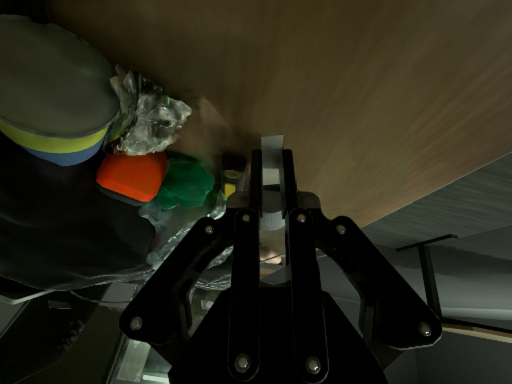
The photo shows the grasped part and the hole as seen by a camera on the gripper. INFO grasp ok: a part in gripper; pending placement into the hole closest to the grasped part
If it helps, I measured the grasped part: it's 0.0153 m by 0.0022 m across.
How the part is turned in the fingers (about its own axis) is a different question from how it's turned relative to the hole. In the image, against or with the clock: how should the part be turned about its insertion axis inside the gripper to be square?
with the clock
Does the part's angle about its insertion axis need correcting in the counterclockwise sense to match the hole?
No.
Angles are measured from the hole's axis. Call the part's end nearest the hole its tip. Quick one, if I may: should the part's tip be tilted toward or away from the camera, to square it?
Toward
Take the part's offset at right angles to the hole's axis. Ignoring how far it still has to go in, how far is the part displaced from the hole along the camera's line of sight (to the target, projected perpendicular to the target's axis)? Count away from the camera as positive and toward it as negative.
+1.9 mm
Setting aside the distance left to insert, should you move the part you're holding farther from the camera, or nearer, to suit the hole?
Nearer
